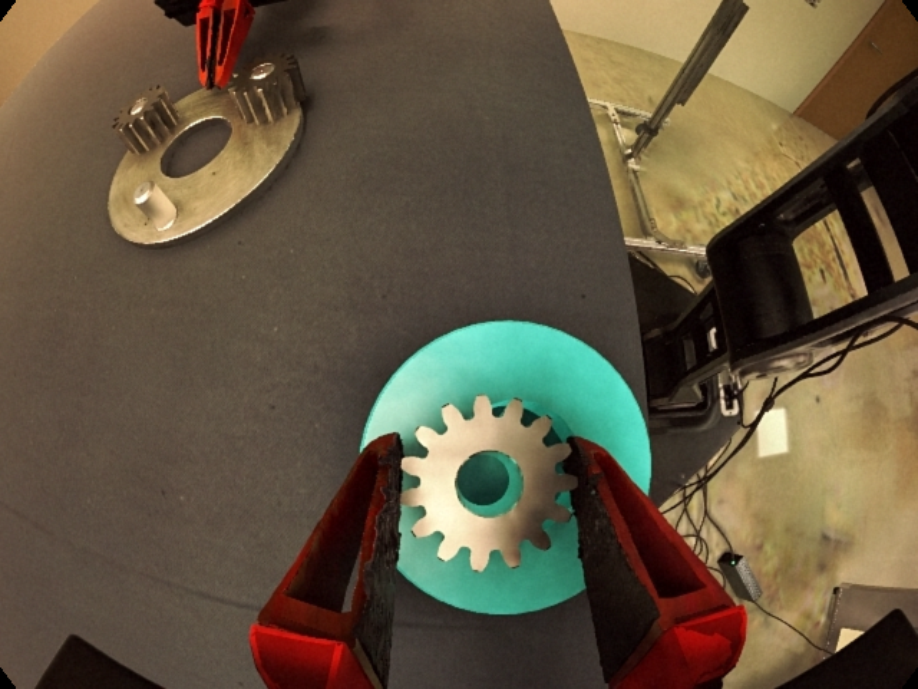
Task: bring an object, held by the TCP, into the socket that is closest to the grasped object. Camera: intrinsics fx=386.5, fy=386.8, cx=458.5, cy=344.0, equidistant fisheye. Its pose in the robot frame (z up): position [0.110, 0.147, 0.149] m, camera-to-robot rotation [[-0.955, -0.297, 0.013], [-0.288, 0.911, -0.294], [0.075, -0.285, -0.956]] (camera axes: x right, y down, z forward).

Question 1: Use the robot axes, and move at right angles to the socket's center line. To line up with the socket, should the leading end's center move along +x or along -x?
-x
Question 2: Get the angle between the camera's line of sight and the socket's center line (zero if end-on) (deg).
13 deg
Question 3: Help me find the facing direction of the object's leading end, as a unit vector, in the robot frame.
[-0.08, 0.00, -1.00]
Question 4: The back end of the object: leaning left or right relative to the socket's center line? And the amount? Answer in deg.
left, 5 deg
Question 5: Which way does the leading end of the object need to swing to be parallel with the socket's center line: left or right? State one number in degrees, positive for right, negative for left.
-5
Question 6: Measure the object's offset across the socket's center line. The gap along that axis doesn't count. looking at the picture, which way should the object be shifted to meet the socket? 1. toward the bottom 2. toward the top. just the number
2
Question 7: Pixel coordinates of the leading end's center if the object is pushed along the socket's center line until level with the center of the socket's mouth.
(480, 479)
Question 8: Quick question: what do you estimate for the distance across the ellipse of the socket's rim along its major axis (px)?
139 px
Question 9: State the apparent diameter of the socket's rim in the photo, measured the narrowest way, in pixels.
135 px
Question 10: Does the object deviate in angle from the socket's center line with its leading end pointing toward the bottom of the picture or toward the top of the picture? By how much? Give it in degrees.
down, 1 deg
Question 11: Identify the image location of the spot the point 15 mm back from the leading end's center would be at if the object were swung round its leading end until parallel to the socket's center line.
(491, 483)
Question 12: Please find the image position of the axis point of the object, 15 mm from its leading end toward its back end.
(486, 482)
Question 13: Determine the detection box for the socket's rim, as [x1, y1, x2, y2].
[446, 399, 583, 537]
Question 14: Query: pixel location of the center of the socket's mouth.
(516, 469)
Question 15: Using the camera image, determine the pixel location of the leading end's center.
(483, 480)
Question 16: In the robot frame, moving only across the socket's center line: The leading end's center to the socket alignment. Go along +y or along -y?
-y
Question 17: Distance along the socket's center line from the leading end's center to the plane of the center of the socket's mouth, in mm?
Hard to tell when looking along the axis: roughly 0 to 8 mm. A look from the side would settle it.
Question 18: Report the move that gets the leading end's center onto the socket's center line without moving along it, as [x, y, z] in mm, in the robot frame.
[-10.1, -6.0, 0.0]
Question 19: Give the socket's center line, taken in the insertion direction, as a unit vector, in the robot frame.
[0.00, 0.00, -1.00]
